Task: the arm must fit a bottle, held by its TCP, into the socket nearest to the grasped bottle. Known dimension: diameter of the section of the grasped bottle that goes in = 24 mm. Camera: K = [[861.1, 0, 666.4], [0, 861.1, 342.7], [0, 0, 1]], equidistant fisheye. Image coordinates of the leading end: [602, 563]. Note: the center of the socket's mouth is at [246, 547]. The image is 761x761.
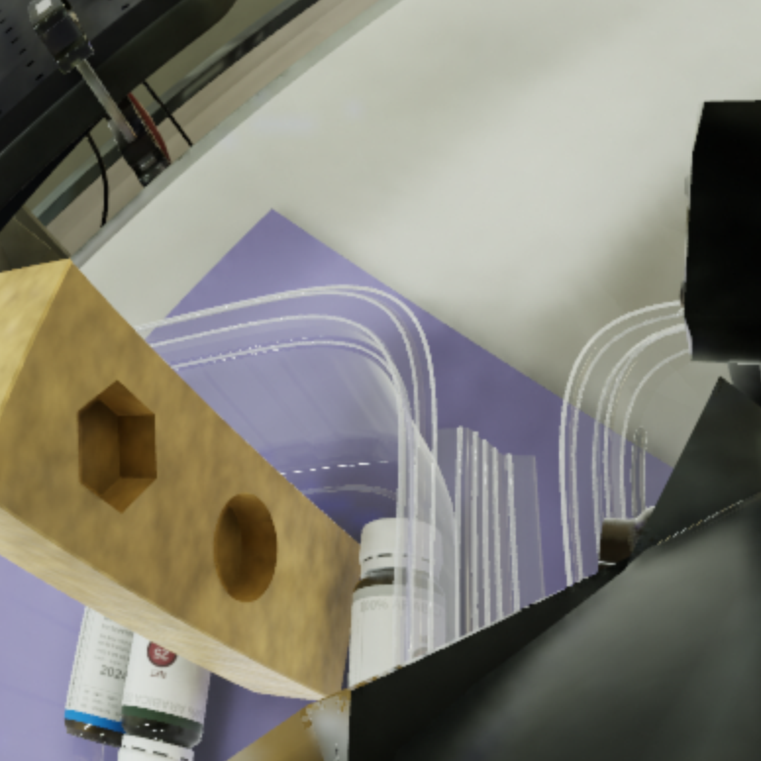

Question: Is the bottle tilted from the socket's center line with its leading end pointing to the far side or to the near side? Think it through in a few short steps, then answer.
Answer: Leading end at [602, 563]
10 mm back along its center line: [653, 566]
If it were straight, that would be at [652, 562]
The difference has a component of 1.3 px to the far side
At about 0.9 px/mm, that's 1.3 / 0.9 = 1.4 mm
Its rear end leans asin(1.4 / 10) = 8° that way, so its leading end points to the near side
Answer: Near side

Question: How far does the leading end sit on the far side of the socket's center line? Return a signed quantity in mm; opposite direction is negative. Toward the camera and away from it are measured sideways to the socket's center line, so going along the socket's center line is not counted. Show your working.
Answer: Leading end at [602, 563], socket at [246, 547]
Gap along the axis ≈ 82.3 mm
Pushed straight in, it lands at [258, 557]
Its miss has a component of 11.3 px to the far side
Scale that way ≈ 2.52 px/mm
Offset = 11.3 / 2.52 = 4.5 mm
Answer: 4.5

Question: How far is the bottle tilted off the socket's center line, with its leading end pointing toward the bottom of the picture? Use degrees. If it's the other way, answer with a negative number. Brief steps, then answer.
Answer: Leading end at [602, 563]
10 mm back along its center line: [653, 566]
If it were straight, that would be at [652, 562]
The difference has a component of 3.8 px toward the bottom of the picture
At about 5.04 px/mm, that's 3.8 / 5.04 = 0.8 mm
Its rear end leans asin(0.8 / 10) = 5° that way, so its leading end points toward the top of the picture
Answer: -5

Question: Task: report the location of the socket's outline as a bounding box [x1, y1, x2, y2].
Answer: [213, 492, 277, 602]

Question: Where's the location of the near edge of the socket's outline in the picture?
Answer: [212, 545]

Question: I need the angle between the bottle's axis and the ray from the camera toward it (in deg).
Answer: 85

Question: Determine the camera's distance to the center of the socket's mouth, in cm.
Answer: 20.4 cm

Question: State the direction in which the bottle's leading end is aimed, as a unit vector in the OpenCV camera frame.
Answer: [-1.00, -0.04, 0.03]

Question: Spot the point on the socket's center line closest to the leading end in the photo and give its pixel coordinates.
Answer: [597, 552]
